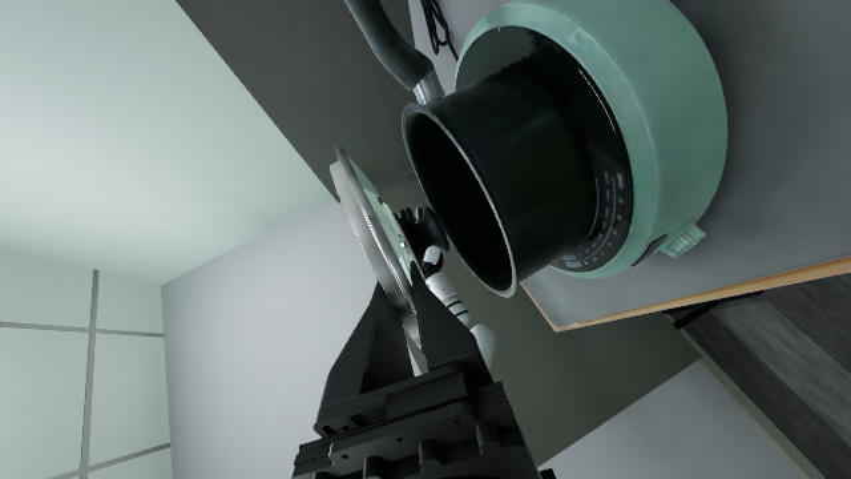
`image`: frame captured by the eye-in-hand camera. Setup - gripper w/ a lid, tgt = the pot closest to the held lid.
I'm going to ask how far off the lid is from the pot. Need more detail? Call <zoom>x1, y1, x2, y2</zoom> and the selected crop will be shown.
<zoom>330, 40, 650, 360</zoom>
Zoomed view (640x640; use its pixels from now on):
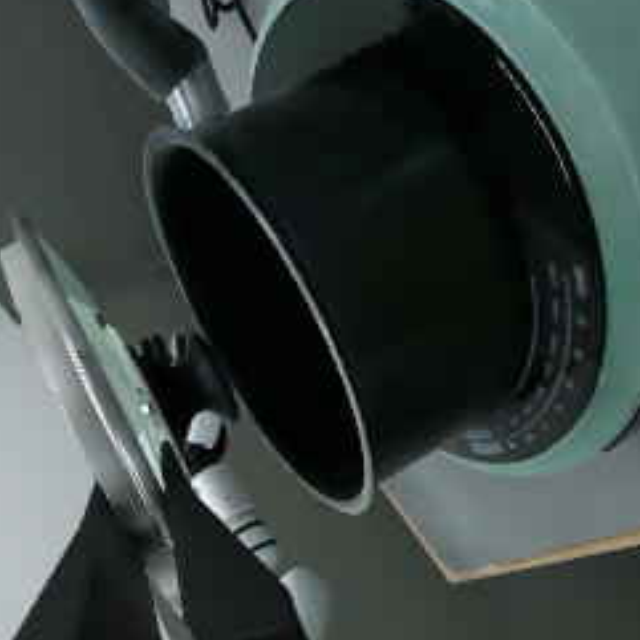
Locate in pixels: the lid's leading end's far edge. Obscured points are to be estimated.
(213, 377)
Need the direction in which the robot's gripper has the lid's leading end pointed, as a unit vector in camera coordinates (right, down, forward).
[0.89, -0.44, 0.12]
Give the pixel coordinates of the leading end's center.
(220, 374)
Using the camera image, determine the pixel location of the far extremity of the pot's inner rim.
(217, 354)
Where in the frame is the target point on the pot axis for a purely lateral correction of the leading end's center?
(209, 355)
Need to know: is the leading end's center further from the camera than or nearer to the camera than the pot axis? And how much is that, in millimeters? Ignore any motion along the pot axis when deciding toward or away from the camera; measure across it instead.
Hard to tell from this view: somewhere between 12.0 mm nearer and 10.0 mm further. I'd look again from closer, or from another side.
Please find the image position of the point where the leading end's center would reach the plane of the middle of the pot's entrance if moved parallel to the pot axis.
(255, 354)
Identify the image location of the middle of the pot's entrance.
(245, 336)
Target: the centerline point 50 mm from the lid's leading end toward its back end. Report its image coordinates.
(123, 422)
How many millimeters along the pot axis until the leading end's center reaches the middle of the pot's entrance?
19.3 mm
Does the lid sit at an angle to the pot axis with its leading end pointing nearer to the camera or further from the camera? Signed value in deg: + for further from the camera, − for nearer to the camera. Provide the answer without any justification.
1.3
